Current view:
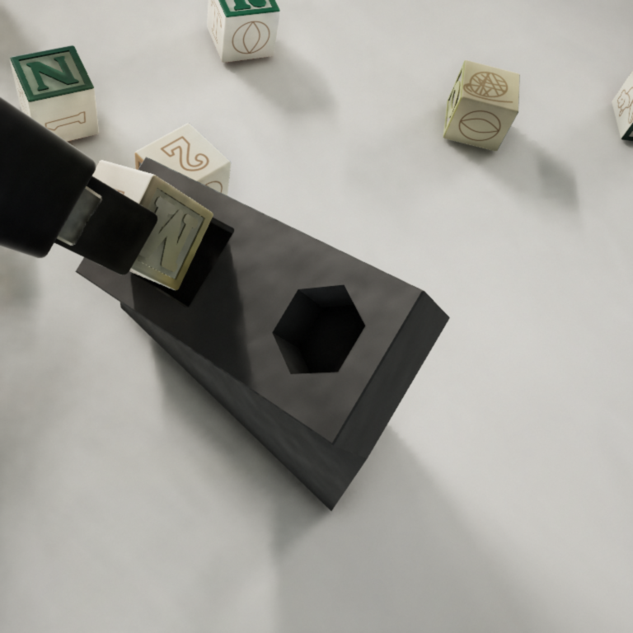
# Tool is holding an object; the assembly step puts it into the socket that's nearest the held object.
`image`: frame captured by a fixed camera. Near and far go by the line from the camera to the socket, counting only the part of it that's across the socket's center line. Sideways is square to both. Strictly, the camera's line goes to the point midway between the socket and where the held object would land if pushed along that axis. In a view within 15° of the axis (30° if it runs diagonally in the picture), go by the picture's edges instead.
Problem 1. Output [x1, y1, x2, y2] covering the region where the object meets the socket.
[60, 150, 250, 340]
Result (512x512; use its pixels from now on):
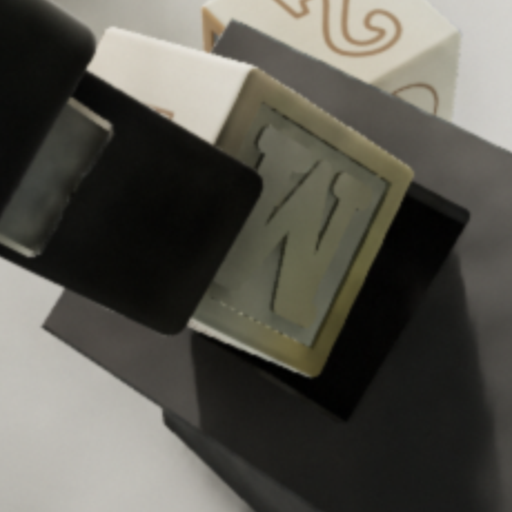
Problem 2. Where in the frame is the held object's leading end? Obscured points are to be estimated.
[294, 249]
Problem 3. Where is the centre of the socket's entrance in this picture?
[326, 272]
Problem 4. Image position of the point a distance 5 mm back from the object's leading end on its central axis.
[268, 234]
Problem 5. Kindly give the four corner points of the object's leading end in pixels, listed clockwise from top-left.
[271, 126], [420, 171], [319, 382], [177, 322]
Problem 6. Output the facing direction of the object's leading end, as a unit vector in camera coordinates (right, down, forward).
[0.53, 0.31, 0.79]
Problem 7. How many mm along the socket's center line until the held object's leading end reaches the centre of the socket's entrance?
3.1 mm
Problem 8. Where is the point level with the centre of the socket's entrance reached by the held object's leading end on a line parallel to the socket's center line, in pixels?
[308, 258]
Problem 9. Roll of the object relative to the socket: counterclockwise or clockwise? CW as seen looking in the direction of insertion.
Counterclockwise
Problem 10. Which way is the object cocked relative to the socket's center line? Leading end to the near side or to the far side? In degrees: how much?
Near side, 5°
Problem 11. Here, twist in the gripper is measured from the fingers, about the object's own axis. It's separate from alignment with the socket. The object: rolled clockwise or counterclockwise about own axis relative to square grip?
Counterclockwise
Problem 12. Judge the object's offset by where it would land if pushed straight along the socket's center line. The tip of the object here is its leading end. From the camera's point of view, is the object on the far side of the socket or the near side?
The far side
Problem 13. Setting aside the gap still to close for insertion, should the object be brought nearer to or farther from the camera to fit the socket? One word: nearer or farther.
nearer
